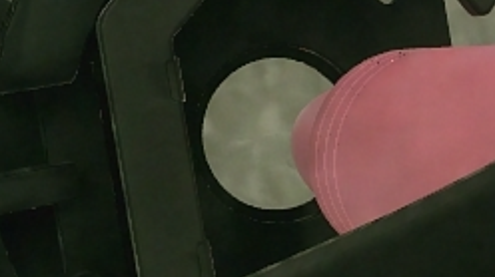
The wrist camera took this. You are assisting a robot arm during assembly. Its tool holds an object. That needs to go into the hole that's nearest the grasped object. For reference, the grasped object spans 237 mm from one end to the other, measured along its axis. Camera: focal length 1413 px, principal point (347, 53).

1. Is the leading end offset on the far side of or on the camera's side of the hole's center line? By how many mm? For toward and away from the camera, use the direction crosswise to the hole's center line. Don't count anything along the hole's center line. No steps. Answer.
Far side, 7.3 mm
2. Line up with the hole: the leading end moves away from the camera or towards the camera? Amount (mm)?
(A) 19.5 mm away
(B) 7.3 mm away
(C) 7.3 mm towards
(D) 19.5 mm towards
C
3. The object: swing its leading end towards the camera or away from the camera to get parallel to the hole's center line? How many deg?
Away, 1°
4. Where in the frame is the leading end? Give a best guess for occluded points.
(333, 142)
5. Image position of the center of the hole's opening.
(280, 133)
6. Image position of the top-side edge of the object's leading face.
(339, 94)
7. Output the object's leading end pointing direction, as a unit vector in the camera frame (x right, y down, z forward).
[-0.32, 0.00, 0.95]
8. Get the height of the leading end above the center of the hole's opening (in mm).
8.6 mm
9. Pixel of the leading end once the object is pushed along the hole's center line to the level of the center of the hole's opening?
(319, 140)
